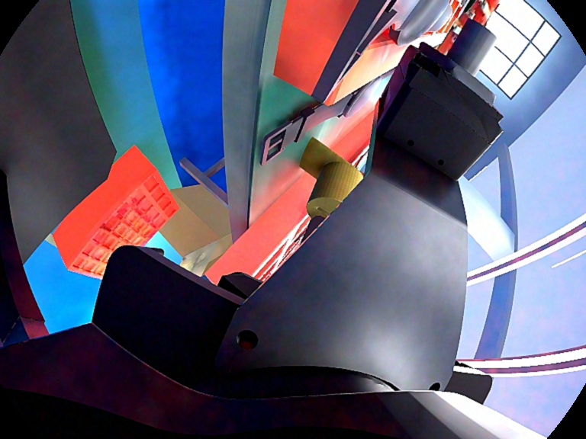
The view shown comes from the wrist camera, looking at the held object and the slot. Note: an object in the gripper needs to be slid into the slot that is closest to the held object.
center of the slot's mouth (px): (330, 214)
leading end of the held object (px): (325, 219)
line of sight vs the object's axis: 56 degrees
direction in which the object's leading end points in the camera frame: [0.33, -0.79, 0.52]
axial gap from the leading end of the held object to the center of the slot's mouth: 3.2 mm
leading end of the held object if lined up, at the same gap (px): (329, 218)
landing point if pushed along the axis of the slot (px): (326, 215)
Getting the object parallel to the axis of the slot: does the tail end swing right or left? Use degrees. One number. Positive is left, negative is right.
1
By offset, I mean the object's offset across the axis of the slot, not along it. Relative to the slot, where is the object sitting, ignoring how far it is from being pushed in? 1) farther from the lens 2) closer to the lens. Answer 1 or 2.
1
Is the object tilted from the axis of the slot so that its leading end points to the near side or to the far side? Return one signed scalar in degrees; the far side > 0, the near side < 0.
1
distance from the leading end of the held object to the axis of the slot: 3.3 mm
